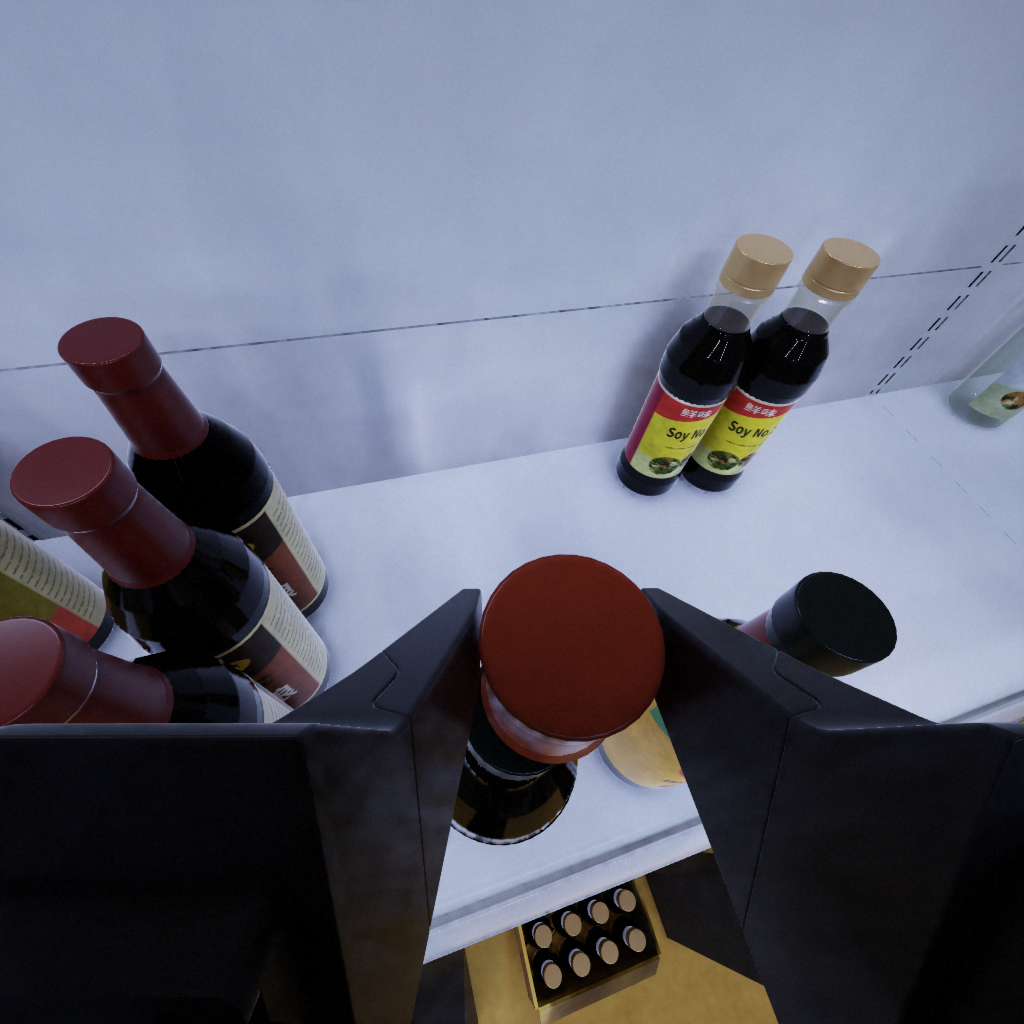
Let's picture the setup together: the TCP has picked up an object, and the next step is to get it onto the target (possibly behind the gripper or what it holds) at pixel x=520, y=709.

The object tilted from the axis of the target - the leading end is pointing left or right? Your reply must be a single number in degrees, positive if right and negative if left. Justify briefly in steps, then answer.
Leading end at x=550, y=685
50 mm back along its center line: x=567, y=643
If it were straight, that would be at x=589, y=620
The difference has a component of 22.8 px left
At about 5.17 px/mm, that's 22.8 / 5.17 = 4.4 mm
Its tail end leans asin(4.4 / 50) = 5° that way, so its leading end points right
Answer: 5
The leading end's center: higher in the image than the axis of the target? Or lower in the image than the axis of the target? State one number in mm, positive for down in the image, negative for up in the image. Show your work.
Leading end at x=550, y=685, target at x=520, y=709
Gap along the axis ≈ 6.8 mm
Pushed straight on, it lands at x=546, y=691
Its miss has a component of 18.2 px up in the image
Scale that way ≈ 3.65 px/mm
Offset = 18.2 / 3.65 = 5.0 mm
Answer: -5.0
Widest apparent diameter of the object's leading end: 148 px
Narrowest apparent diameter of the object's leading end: 137 px
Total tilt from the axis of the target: 7°
